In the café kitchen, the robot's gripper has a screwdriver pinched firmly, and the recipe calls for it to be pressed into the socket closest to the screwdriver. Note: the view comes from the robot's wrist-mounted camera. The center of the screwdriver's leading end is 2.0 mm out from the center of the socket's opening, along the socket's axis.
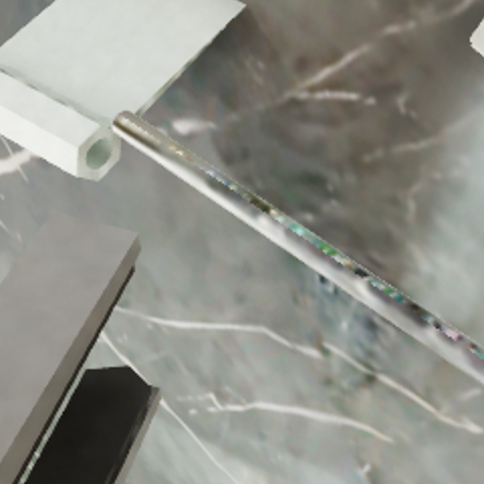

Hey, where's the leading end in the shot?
(120, 120)

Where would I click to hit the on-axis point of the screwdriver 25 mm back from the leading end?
(211, 183)

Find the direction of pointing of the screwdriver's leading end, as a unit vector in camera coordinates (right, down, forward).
[-0.79, -0.51, 0.33]

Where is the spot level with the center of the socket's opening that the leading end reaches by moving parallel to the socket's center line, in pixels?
(113, 116)

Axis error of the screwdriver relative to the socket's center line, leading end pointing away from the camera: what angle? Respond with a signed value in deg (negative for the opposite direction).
-4

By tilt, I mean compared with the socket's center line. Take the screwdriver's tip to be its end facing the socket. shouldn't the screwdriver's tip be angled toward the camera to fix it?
no

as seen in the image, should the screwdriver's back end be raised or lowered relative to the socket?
it should be raised.

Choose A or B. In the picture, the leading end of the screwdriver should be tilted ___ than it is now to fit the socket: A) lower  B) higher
A

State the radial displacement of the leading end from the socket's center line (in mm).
8.1
